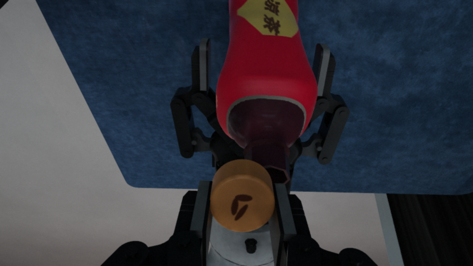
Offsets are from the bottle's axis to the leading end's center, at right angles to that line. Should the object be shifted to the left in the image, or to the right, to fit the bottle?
It should be shifted to the right.

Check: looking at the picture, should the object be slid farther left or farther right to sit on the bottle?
Farther right

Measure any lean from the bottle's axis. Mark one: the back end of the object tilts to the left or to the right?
right

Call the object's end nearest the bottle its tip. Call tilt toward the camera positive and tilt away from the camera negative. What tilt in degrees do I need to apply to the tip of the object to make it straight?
+30°

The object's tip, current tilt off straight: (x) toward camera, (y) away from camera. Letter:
y

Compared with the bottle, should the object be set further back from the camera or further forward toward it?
Further back

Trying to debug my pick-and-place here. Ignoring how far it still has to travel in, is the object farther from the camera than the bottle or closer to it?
Closer
